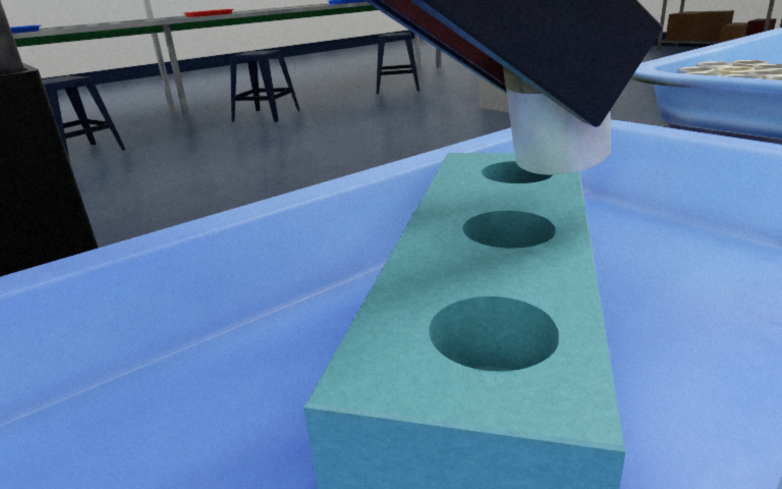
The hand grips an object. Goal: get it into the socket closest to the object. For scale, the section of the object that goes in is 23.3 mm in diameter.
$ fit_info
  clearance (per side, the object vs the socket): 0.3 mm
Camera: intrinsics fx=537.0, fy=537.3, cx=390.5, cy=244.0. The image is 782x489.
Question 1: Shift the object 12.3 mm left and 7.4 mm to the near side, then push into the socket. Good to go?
Not yet. Tilt the object's upper end 8 degrees right and 8 degrees to the far side, pivoting on its bottom. Then make that move, and guide it straight in.
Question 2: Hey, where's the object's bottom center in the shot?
(562, 154)
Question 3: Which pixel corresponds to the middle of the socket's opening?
(508, 228)
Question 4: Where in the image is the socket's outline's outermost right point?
(556, 230)
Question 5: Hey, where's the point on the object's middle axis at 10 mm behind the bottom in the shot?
(559, 116)
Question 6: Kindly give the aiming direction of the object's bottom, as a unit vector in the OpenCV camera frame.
[0.23, 0.83, 0.51]
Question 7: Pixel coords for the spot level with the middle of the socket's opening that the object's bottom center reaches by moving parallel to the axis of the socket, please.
(557, 218)
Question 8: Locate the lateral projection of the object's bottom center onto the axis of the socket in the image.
(510, 162)
